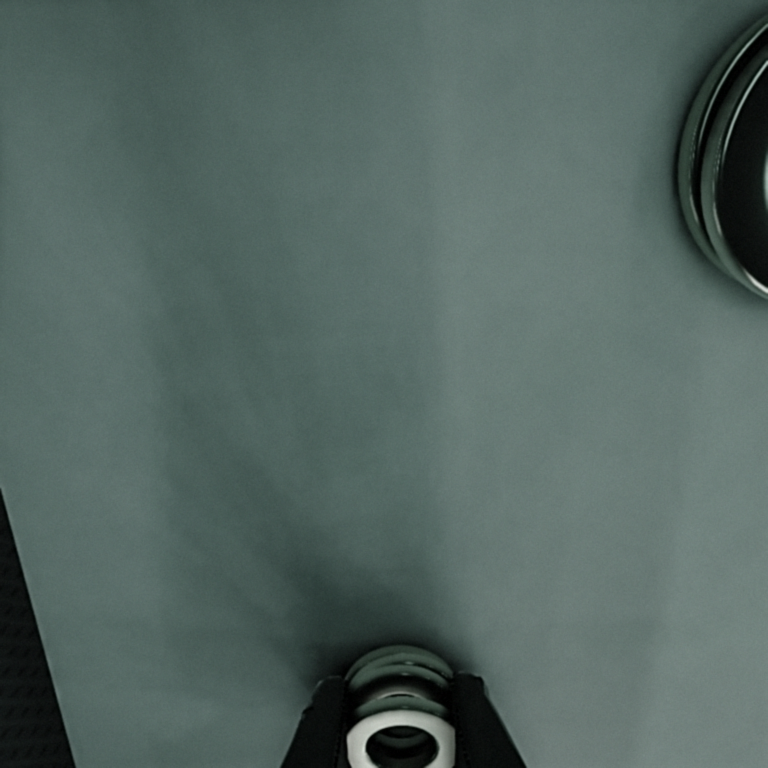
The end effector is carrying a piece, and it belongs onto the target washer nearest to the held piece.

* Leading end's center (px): [400, 736]
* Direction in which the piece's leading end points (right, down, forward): [0.00, -0.43, 0.90]
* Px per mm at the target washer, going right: 6.3
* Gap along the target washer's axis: 2.0 mm
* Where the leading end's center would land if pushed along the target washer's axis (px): [400, 725]

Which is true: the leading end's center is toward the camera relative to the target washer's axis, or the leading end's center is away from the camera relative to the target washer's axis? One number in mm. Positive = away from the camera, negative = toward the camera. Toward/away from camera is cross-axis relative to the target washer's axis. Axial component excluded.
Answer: 0.5

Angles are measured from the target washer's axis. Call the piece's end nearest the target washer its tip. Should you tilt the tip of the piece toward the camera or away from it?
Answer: away
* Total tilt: 9°
